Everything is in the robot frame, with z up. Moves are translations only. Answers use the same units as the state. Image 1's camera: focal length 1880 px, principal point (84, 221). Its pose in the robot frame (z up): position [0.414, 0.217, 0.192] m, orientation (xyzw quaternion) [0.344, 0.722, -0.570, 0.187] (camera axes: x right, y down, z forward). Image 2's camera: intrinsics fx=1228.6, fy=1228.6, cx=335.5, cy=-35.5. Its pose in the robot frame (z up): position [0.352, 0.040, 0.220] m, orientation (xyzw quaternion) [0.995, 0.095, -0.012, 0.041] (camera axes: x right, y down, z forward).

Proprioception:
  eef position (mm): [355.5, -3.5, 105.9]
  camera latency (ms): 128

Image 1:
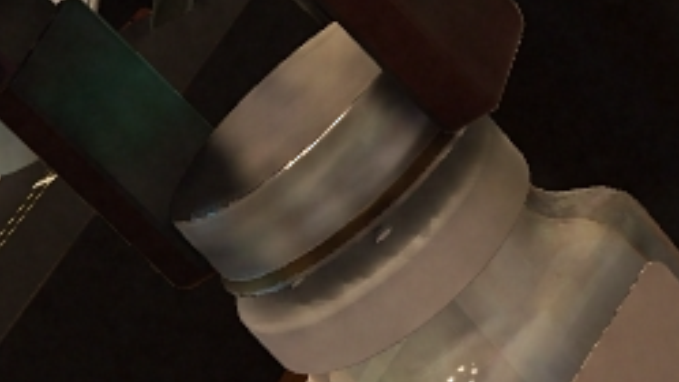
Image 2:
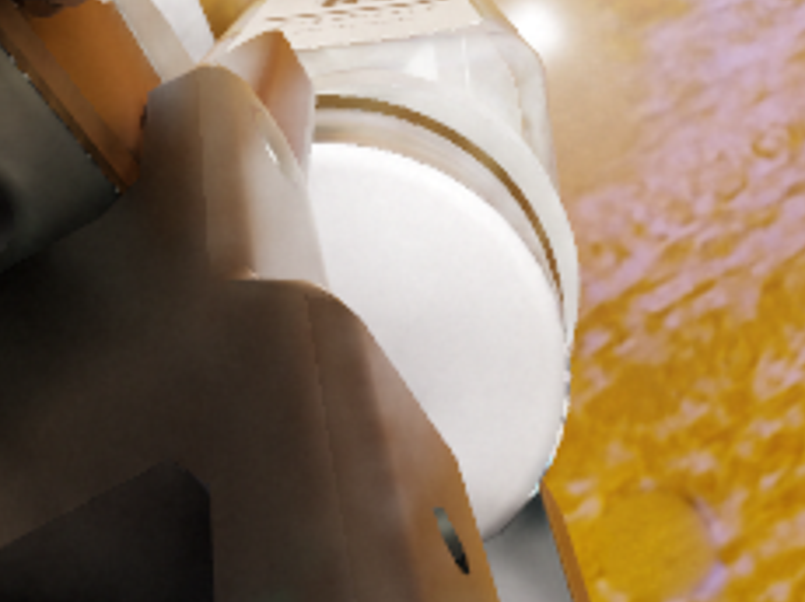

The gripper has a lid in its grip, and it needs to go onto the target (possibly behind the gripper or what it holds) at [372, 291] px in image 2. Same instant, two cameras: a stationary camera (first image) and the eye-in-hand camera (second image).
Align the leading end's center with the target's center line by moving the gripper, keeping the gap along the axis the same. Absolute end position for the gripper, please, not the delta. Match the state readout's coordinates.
[359.0, -1.2, 105.9]
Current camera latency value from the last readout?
128 ms
